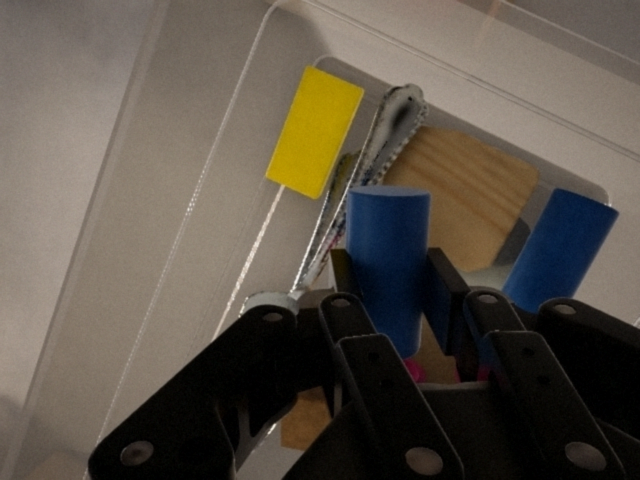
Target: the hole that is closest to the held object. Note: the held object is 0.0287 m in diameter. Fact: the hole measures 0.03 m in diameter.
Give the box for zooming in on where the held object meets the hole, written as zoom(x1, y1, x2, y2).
zoom(240, 150, 550, 460)
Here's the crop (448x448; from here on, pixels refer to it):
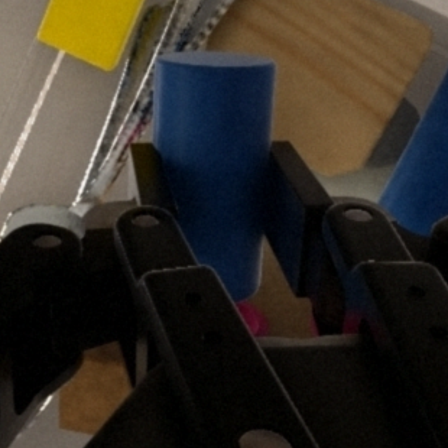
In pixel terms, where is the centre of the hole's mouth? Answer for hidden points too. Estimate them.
(200, 318)
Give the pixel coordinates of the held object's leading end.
(203, 280)
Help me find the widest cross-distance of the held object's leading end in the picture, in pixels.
112 px
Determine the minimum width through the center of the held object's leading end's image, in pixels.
50 px
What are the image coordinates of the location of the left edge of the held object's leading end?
(147, 275)
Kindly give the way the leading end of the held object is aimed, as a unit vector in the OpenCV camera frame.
[-0.02, 0.97, 0.24]
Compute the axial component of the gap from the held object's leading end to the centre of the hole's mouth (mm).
11.9 mm
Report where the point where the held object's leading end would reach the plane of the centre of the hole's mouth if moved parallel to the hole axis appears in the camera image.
(200, 322)
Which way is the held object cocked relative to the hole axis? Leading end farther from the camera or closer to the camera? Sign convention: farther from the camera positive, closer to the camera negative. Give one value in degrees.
1
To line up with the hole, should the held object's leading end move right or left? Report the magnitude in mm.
left, 0.1 mm
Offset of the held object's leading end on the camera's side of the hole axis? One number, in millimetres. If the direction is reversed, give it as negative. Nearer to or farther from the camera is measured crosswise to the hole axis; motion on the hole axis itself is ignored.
2.0
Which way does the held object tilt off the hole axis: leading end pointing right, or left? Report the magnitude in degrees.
0°
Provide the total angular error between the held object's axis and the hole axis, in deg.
1°
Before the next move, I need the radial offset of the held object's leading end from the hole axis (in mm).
2.0 mm
